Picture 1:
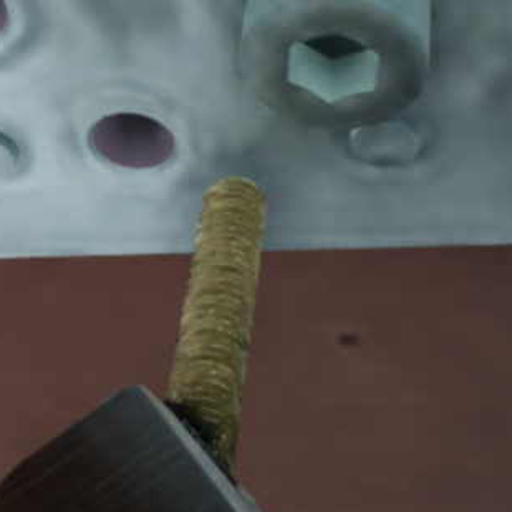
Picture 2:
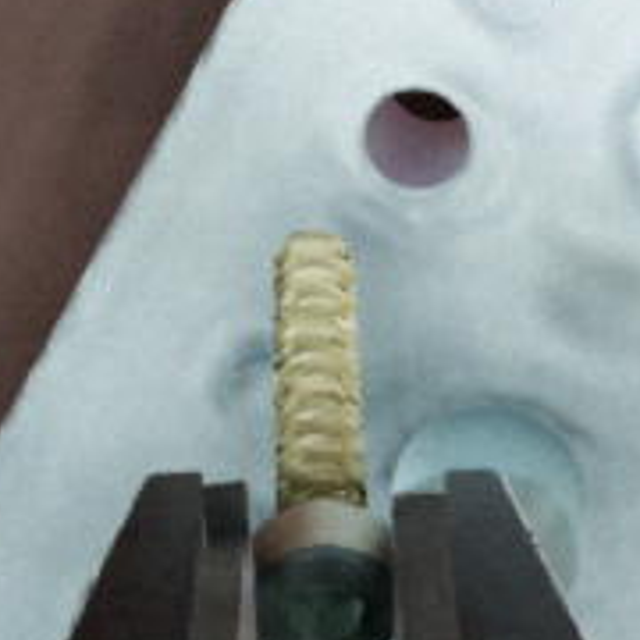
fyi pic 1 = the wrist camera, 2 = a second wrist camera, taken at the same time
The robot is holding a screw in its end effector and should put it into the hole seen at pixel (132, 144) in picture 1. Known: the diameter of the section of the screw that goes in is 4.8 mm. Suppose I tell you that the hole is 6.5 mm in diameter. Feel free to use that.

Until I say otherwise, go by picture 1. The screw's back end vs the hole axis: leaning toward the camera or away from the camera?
toward
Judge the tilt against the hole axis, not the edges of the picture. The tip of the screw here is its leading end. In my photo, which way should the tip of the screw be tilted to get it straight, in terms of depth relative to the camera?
Toward the camera
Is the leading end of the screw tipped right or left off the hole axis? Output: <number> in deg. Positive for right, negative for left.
1
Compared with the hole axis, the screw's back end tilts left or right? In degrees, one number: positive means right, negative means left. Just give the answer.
-1
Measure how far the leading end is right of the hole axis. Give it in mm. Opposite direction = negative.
8.5
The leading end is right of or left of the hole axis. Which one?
right
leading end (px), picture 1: [235, 194]
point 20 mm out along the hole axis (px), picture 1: [87, 362]
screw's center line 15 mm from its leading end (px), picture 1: [214, 331]
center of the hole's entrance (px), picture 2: [415, 142]
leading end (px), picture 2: [312, 252]
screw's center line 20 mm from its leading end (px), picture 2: [319, 445]
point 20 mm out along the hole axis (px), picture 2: [376, 277]
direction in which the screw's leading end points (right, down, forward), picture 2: [-0.01, -0.55, 0.84]
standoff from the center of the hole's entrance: 3.5 mm
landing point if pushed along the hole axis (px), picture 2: [320, 229]
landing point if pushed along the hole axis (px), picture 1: [240, 159]
